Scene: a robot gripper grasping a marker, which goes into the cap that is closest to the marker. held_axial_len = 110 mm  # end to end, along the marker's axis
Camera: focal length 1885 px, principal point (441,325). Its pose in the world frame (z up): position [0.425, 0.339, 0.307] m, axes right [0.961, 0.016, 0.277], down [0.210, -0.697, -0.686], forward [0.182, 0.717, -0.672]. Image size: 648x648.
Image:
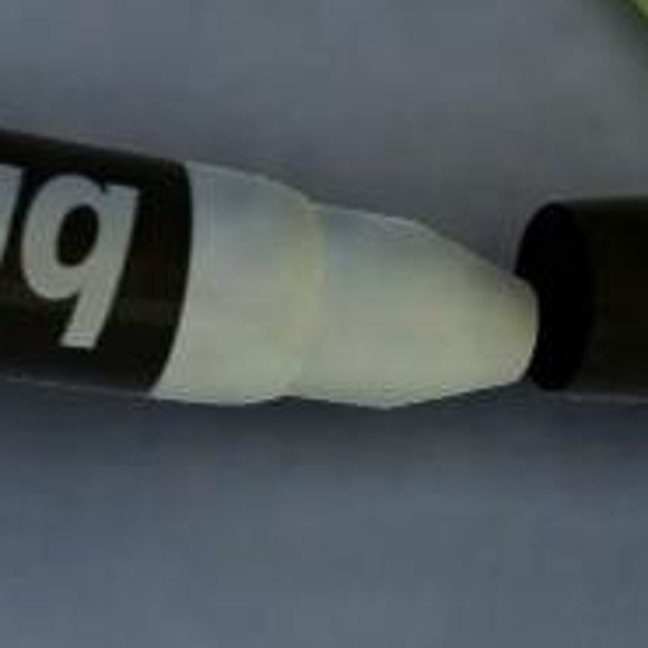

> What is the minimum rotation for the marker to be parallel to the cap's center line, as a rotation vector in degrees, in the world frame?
[2, -5, 5]
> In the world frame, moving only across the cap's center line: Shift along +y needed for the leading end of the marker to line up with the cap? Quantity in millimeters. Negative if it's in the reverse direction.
0
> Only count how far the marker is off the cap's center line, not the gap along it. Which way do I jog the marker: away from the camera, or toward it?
toward
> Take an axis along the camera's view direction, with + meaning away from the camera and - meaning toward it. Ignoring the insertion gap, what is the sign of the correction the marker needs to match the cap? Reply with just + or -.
-
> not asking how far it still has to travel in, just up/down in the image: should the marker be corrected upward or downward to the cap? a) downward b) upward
b
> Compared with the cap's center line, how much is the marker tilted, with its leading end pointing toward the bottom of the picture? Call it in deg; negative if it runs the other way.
8
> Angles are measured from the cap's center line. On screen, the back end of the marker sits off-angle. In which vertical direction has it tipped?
Up
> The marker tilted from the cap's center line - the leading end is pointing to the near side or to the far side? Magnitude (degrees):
0°
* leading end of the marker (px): (515,332)
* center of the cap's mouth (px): (554,297)
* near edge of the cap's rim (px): (596,296)
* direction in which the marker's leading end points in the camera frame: [0.92, 0.14, 0.37]
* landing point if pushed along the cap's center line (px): (542,332)
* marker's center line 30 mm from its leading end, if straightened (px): (134,330)
